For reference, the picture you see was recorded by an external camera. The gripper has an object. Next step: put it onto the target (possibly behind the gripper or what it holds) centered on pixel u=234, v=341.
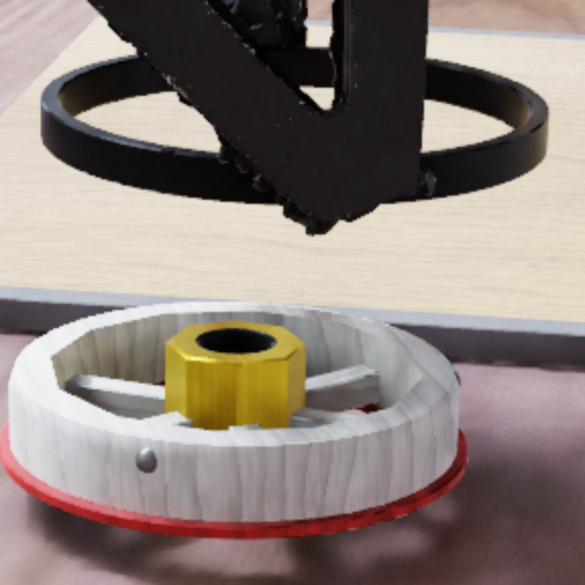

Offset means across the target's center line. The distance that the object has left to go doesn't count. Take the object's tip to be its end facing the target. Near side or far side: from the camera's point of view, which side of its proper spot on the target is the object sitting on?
Far side
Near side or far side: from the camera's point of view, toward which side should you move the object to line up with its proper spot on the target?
Near side
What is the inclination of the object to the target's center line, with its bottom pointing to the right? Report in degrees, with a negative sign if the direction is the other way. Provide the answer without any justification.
0
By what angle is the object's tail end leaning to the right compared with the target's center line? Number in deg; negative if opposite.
0
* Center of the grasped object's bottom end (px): x=294, y=139
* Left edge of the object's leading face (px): x=41, y=133
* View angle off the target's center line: 72°
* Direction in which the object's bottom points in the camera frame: [-0.03, 0.93, 0.36]
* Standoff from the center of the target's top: 29.7 mm
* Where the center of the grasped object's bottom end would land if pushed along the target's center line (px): x=289, y=337
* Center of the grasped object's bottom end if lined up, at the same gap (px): x=238, y=142
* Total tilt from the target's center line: 0°
